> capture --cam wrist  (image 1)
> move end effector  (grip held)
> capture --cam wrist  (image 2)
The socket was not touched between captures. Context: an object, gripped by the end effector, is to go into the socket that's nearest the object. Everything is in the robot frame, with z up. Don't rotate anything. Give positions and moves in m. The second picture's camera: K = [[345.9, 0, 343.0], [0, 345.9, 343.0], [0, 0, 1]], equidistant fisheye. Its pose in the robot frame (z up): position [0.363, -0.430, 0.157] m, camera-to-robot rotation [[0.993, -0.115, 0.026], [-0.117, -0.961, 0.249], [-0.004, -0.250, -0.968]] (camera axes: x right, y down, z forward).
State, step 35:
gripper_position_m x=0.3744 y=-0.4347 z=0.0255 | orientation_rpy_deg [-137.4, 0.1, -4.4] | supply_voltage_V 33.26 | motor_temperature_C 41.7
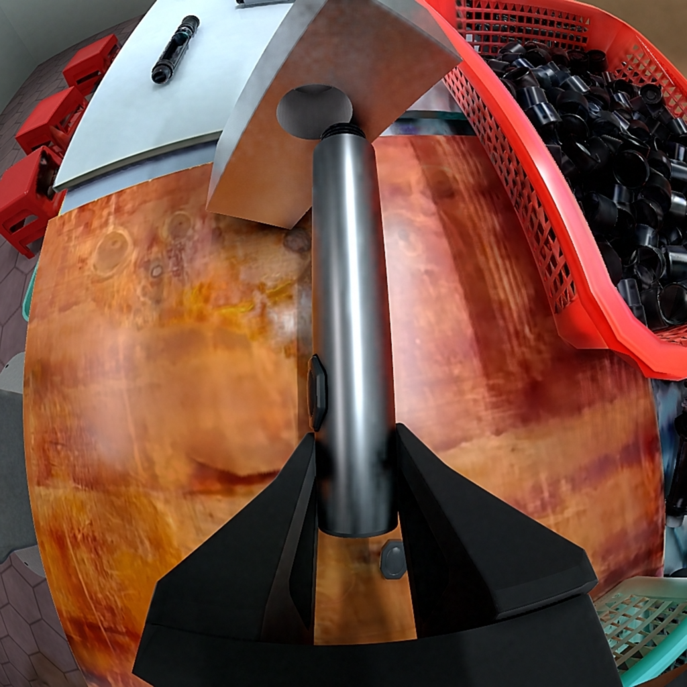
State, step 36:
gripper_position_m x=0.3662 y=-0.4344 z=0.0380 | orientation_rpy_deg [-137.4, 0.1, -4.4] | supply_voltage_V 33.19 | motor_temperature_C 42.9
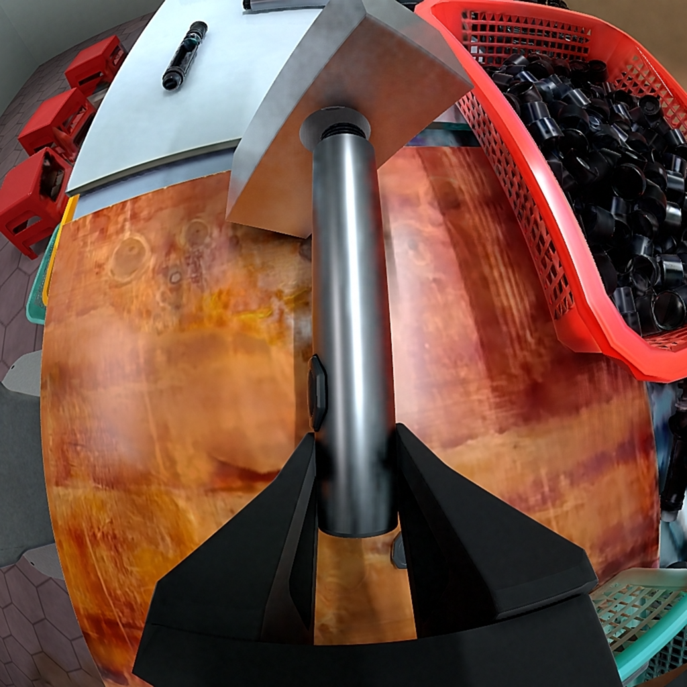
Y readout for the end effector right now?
-0.4344
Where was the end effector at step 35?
x=0.3744 y=-0.4347 z=0.0255
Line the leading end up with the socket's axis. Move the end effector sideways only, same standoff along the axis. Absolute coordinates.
x=0.3629 y=-0.4343 z=0.0381
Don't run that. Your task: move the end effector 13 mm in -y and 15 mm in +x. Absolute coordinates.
x=0.3812 y=-0.4474 z=0.0380
